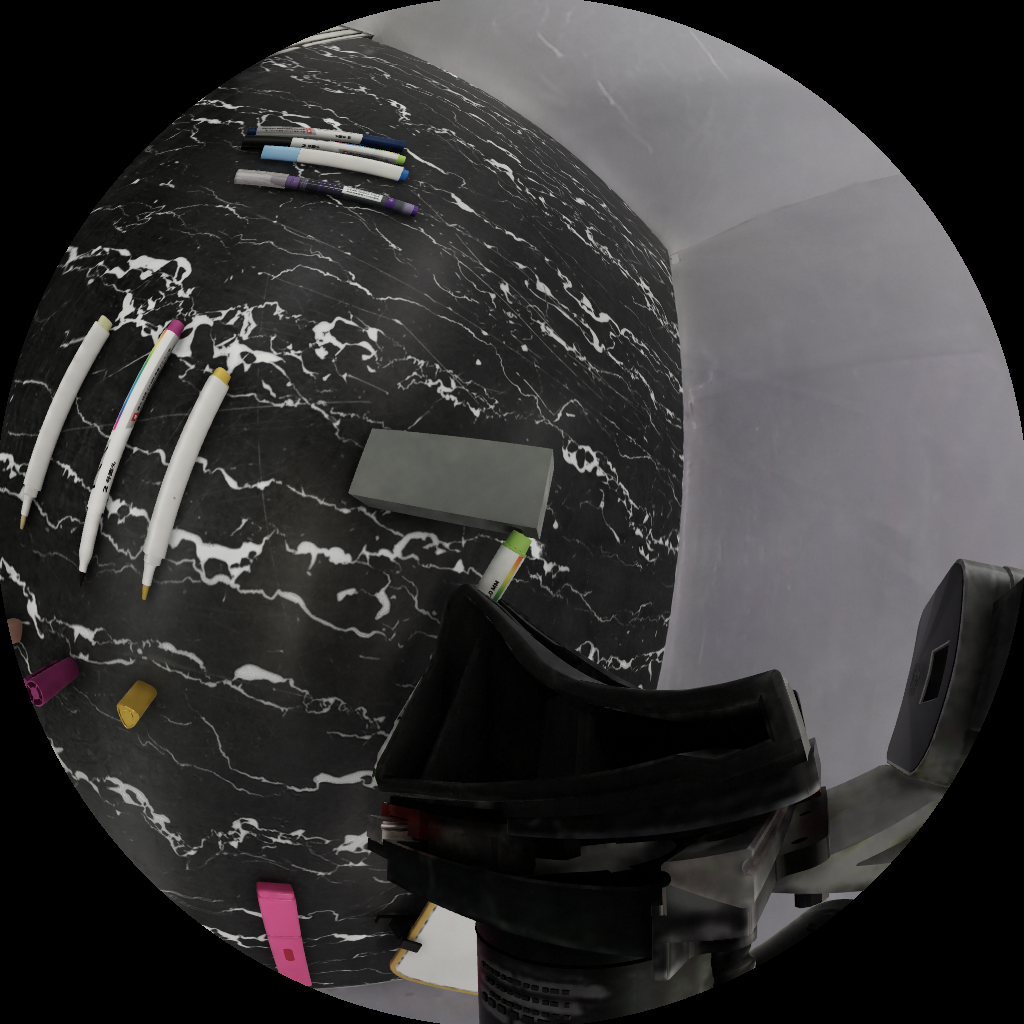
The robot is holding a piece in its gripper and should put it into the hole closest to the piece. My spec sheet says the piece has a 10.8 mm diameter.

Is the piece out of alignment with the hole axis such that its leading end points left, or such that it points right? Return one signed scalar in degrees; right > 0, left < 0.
18
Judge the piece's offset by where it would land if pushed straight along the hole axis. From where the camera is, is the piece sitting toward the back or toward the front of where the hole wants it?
front
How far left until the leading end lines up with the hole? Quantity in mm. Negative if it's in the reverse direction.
6
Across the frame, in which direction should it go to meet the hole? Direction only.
left
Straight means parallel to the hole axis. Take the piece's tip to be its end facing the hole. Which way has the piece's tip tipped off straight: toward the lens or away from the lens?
Toward the lens, by 9°.
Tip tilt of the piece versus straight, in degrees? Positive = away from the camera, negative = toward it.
-9°
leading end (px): [522, 535]
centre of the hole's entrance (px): [510, 529]
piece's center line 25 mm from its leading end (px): [490, 588]
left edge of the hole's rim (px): [496, 526]
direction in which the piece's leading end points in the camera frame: [0.51, -0.85, 0.10]
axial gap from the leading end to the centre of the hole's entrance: 3 mm
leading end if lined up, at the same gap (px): [508, 536]
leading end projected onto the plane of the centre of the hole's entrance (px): [524, 527]
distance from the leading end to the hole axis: 10 mm
